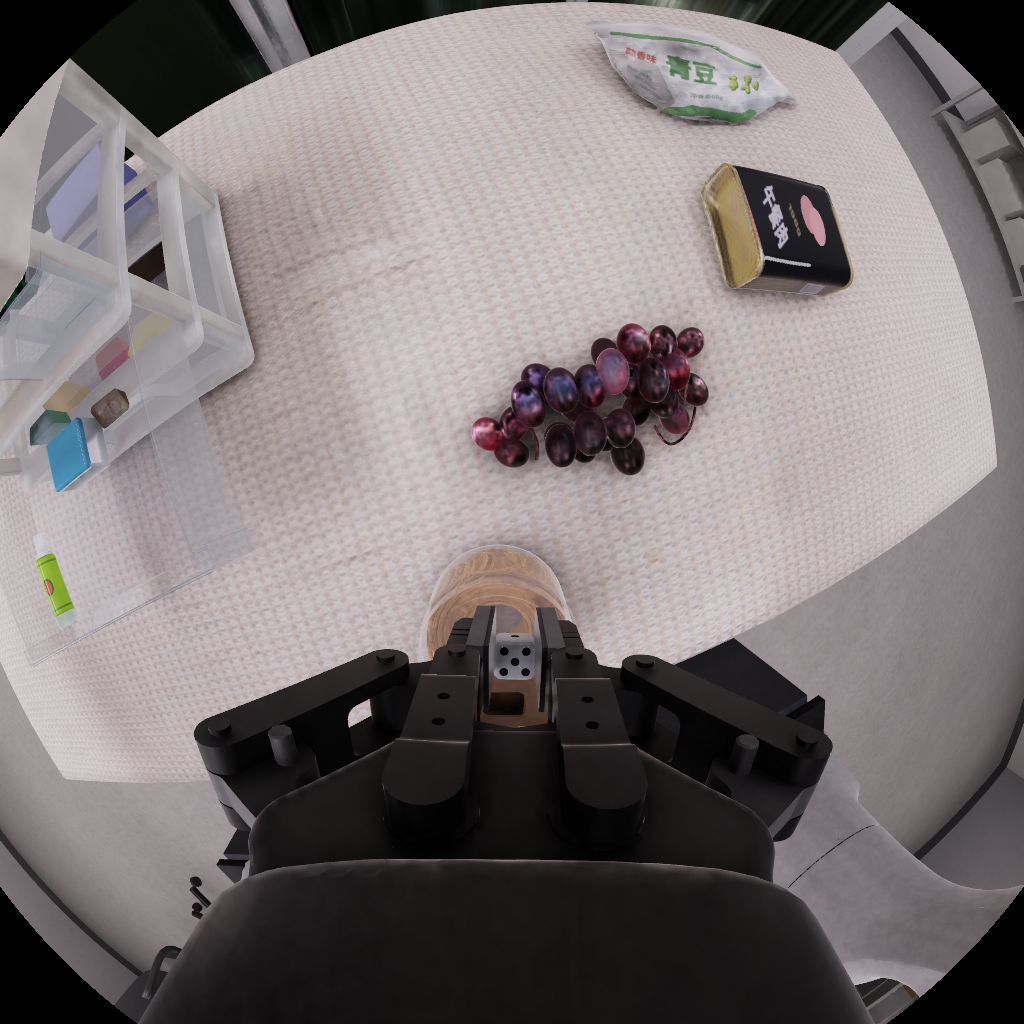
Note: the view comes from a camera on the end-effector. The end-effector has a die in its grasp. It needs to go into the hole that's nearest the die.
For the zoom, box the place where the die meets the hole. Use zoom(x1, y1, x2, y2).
zoom(440, 610, 580, 750)
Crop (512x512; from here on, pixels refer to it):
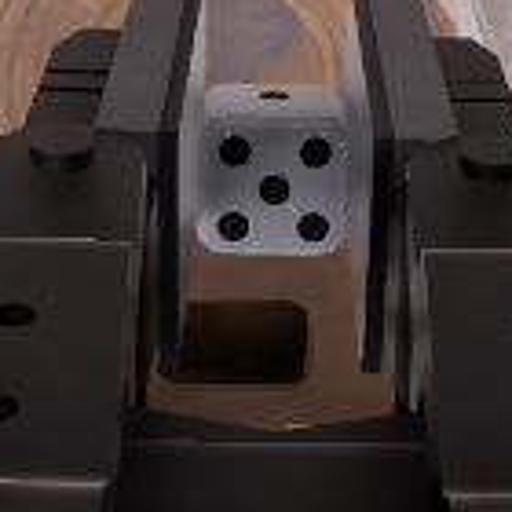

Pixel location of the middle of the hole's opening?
x=234, y=340

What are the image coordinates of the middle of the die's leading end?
x=269, y=237

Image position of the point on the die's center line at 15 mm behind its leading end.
x=273, y=98

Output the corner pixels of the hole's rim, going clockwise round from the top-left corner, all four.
x=155, y=301, x=305, y=299, x=319, y=381, x=156, y=384

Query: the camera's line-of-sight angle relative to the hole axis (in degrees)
57°

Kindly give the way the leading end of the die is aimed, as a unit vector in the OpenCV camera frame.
[-0.02, 1.00, -0.03]

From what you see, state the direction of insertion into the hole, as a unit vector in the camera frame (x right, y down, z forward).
[-0.02, 0.99, 0.14]

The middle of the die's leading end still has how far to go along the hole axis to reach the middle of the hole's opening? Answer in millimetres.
10.2 mm

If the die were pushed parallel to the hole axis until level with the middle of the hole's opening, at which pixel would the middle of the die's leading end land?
x=267, y=319

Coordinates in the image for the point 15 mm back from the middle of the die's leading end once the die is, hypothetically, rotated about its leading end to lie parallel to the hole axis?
x=272, y=106

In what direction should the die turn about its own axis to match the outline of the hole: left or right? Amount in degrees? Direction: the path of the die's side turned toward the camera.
Right, 2°

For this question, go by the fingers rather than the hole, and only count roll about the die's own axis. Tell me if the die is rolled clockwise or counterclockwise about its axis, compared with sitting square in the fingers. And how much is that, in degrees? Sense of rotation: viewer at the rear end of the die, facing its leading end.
Counterclockwise, 2°

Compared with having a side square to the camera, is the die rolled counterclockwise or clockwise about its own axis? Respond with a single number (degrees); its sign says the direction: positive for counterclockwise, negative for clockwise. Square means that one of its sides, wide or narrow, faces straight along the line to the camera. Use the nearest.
2

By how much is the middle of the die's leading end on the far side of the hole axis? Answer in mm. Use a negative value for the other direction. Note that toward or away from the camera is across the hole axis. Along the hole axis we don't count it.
4.4

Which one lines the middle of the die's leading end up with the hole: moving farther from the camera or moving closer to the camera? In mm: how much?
Closer, 4.4 mm

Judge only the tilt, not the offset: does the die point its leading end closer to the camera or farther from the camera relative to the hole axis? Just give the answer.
Closer

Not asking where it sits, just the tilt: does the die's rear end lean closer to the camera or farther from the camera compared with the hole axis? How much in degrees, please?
Farther, 10°
